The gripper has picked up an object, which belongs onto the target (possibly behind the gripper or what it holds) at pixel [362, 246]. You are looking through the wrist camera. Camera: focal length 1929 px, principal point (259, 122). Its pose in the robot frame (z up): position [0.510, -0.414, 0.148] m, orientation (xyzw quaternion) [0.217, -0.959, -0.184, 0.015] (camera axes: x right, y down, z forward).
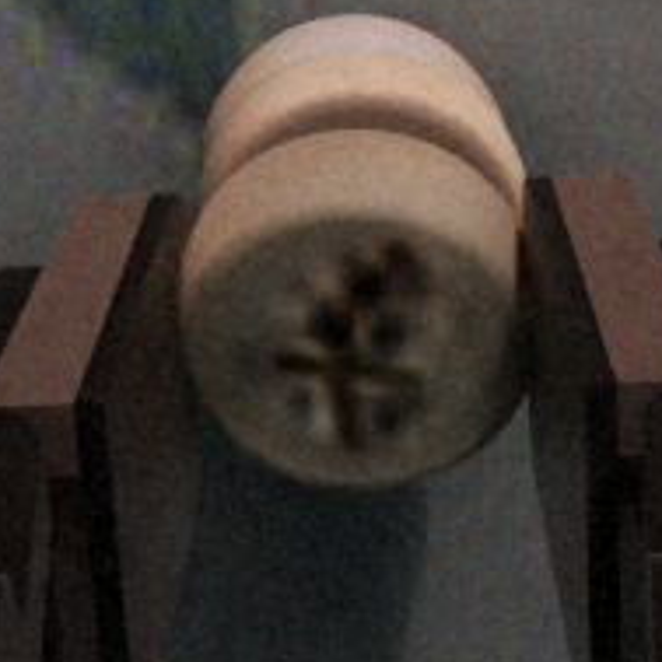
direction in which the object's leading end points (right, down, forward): [0.05, -0.48, 0.87]
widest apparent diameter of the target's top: 330 px
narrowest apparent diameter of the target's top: 298 px
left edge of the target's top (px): (196, 244)
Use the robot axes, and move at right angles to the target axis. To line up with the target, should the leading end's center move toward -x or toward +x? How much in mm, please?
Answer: -x, 0.2 mm
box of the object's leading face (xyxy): [186, 122, 528, 407]
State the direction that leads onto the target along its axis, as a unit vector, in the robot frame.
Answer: [0.00, 0.00, -1.00]
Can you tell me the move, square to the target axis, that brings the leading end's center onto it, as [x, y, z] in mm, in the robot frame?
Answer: [-0.2, -0.3, 0.0]
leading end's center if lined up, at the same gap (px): (362, 268)
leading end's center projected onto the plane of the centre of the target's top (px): (357, 248)
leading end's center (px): (357, 271)
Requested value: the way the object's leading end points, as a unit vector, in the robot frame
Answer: [0.06, -0.13, -0.99]
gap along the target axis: 3.8 mm
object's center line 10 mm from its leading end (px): (356, 355)
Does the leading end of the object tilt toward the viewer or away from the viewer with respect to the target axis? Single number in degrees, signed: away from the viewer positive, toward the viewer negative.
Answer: -8
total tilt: 8 degrees
